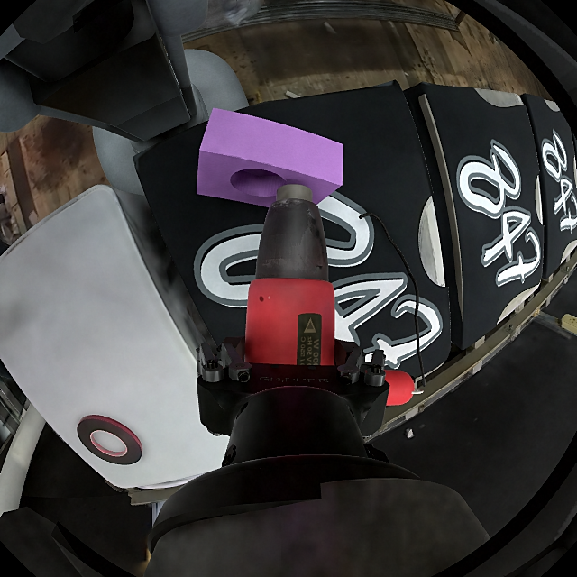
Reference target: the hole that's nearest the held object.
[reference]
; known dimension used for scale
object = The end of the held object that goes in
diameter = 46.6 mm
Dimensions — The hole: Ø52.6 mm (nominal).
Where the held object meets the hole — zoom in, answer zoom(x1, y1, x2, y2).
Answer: zoom(160, 100, 430, 370)
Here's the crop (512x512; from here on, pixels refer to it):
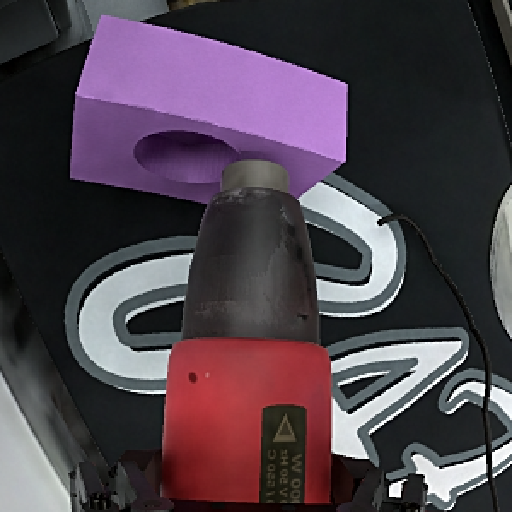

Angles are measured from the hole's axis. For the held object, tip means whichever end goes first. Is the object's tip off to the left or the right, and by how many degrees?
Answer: The left, 4.0°

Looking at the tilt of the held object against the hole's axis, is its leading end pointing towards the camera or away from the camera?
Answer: towards

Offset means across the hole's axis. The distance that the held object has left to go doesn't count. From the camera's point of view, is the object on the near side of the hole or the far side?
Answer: The near side.

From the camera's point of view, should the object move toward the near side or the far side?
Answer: Toward the far side.
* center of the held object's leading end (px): (255, 173)
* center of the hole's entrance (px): (187, 159)
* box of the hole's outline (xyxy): [133, 130, 241, 183]
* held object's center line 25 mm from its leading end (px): (253, 222)
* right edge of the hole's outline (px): (241, 165)
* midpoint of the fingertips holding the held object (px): (245, 451)
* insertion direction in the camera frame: [0.10, -0.99, 0.11]
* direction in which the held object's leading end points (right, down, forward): [0.03, -1.00, 0.06]
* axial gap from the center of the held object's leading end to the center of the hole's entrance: 5.5 mm
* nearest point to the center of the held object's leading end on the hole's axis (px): (185, 169)
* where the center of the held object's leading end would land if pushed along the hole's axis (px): (256, 163)
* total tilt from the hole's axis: 4.6°
